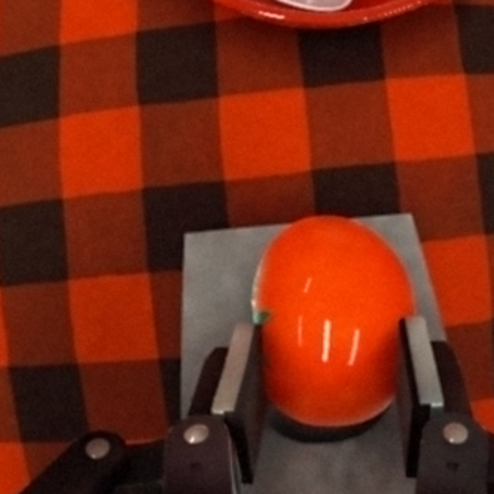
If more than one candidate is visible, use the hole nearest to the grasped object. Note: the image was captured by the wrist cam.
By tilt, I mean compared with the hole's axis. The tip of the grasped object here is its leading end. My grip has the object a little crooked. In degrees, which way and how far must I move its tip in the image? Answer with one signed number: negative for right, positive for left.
-7°
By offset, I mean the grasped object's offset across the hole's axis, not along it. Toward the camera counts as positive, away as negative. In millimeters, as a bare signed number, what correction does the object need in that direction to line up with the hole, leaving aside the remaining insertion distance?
-1.2
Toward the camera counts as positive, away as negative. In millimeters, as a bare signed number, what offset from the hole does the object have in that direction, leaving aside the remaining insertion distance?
1.2
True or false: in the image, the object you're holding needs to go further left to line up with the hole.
True
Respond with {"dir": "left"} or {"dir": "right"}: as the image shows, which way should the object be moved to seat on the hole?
{"dir": "left"}
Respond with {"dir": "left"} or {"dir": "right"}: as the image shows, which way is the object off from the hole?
{"dir": "right"}
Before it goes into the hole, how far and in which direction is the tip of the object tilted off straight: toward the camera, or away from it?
3° away from the camera
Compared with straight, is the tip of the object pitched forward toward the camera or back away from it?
The tip is pitched back away from the camera.
